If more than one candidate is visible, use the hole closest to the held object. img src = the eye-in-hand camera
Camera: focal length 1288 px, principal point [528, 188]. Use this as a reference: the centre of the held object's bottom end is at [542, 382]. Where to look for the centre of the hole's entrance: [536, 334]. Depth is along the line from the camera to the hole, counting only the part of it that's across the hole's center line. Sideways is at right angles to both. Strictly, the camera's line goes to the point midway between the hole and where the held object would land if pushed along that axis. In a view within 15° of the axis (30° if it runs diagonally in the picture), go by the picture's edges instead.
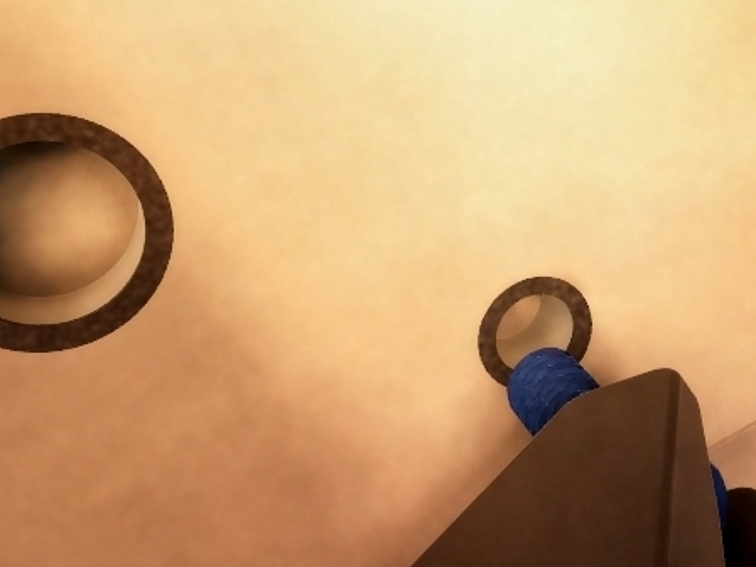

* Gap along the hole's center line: 0.002 m
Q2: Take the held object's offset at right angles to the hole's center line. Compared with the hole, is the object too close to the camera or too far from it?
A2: Too far
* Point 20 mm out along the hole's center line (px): [616, 416]
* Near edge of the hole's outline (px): [510, 307]
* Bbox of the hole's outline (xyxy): [495, 294, 575, 373]
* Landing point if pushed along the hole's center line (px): [534, 374]
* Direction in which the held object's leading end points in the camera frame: [-0.35, -0.29, 0.89]
